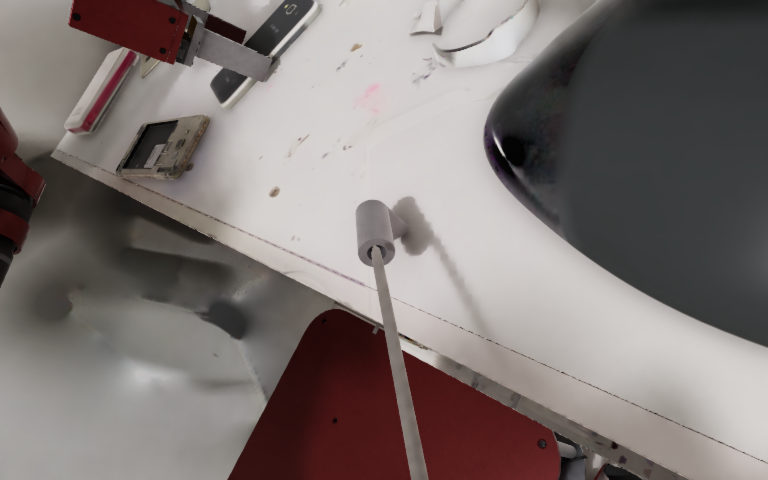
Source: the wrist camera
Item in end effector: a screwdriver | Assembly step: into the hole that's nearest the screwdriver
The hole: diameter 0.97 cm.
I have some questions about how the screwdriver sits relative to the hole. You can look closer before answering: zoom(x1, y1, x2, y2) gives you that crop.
zoom(330, 200, 440, 310)
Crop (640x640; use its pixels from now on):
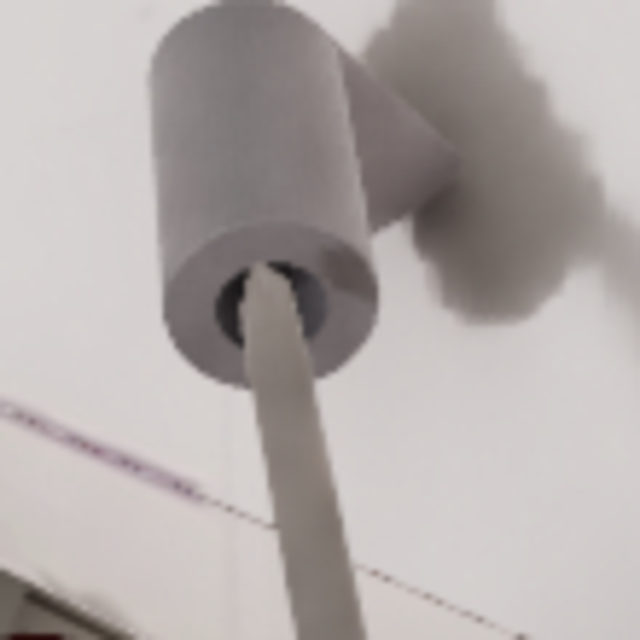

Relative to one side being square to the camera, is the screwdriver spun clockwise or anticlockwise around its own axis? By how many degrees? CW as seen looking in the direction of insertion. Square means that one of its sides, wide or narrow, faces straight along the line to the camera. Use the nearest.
Hard to tell from this view: probably between 25 deg clockwise and 6 deg anticlockwise. I'd look again from closer, or from another side.

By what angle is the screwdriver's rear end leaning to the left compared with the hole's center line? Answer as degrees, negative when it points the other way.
-3

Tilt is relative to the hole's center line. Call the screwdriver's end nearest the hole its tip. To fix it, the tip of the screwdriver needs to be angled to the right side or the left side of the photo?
It needs to be angled to the right side.

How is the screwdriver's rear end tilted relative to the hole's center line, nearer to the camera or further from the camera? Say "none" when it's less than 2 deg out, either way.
further

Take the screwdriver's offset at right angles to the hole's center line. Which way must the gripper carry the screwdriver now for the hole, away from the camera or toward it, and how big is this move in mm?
Away from the camera, 9.2 mm.

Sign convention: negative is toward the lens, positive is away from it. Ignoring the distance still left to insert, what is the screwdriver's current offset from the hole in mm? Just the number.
-9.2

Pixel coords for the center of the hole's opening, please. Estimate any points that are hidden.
(272, 308)

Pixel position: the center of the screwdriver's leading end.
(258, 264)

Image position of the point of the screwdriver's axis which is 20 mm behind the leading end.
(292, 437)

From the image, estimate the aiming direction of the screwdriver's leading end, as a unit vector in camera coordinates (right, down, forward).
[-0.14, -0.63, 0.76]

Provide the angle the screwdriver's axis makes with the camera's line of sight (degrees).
41

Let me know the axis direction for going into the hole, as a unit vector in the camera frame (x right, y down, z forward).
[-0.09, -0.59, 0.80]

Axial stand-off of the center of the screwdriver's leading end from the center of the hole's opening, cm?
0.58 cm

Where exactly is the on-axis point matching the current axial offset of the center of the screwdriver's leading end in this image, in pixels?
(277, 351)

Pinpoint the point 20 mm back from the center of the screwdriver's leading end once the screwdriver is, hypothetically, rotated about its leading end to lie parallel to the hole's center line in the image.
(278, 427)

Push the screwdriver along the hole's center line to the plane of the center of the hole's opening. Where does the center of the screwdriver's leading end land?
(253, 222)
